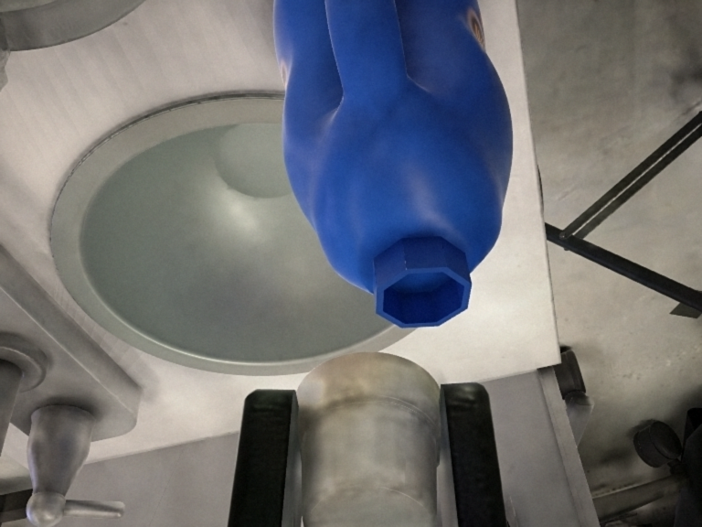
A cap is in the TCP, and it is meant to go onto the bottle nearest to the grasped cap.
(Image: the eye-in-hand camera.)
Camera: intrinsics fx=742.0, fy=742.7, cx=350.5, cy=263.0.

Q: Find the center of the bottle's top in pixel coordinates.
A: [423, 299]
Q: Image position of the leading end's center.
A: [368, 404]
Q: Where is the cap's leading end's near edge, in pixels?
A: [359, 349]
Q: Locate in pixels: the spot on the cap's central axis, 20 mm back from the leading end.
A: [368, 505]
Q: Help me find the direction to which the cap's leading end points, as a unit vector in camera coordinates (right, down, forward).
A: [0.02, -0.58, 0.81]
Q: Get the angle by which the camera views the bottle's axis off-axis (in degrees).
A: 52°
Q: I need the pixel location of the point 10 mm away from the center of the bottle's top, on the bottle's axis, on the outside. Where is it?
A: [430, 341]
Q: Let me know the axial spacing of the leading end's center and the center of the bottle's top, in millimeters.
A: 26 mm
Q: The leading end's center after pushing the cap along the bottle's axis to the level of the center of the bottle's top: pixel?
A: [357, 285]
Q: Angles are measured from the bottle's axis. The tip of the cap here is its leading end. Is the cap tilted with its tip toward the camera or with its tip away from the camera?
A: It's tilted 14° with its tip away from the camera.
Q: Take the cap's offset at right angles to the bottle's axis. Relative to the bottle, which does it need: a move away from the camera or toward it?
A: away
